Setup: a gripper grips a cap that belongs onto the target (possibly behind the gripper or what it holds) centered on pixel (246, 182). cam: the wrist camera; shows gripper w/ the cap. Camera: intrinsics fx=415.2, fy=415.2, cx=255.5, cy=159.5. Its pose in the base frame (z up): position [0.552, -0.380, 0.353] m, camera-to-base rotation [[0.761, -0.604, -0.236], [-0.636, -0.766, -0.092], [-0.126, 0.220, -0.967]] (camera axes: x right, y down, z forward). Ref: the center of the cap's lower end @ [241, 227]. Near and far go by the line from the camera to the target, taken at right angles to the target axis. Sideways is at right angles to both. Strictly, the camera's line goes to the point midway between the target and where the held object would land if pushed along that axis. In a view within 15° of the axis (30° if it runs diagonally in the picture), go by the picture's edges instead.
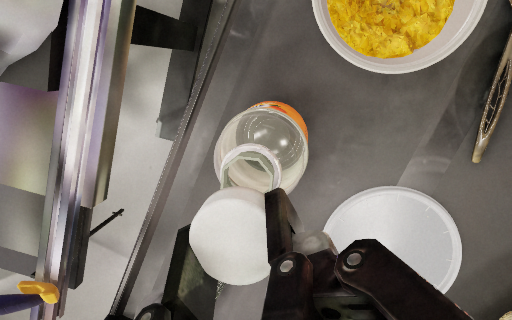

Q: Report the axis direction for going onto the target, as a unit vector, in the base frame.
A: [0.00, 0.00, -1.00]
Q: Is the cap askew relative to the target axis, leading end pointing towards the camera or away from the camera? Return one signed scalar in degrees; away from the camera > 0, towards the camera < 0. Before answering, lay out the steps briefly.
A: If it were straight, the cap would be seen about 24° from end-on
It's seen about 27° from end-on
Its tail end leans 27 - 24 = 3° away from the camera, so its leading end points towards the camera
Answer: -3
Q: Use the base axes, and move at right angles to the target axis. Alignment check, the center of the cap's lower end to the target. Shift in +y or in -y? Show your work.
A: Move right ≈ -6.7 mm, along [0.43, -0.90, 0.00]
Move away from the camera ≈ 1.3 mm, along [-0.90, -0.43, 0.00]
y: -6.7 × -0.9 + 1.3 × -0.43 = 5.5 mm
Answer: +y
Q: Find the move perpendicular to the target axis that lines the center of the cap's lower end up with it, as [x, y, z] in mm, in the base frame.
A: [-4.1, 5.5, 0.0]
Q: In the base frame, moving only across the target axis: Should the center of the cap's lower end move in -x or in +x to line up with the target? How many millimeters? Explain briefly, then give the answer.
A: Move right ≈ -6.7 mm, along [0.43, -0.90, 0.00]
Move away from the camera ≈ 1.3 mm, along [-0.90, -0.43, 0.00]
x: -6.7 × 0.43 + 1.3 × -0.9 = -4.1 mm
Answer: -x, 4.1 mm
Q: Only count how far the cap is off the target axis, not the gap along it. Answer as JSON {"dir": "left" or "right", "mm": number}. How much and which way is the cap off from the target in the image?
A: {"dir": "right", "mm": 6.7}
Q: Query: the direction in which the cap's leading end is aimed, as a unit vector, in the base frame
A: [0.06, 0.01, -1.00]
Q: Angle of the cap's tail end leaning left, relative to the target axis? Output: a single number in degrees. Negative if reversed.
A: 1
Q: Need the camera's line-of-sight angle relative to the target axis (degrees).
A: 18°
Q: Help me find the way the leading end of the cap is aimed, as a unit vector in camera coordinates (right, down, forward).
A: [0.16, -0.26, 0.95]
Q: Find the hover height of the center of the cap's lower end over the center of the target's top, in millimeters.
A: 58.3 mm
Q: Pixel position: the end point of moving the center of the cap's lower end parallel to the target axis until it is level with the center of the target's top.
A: [259, 185]
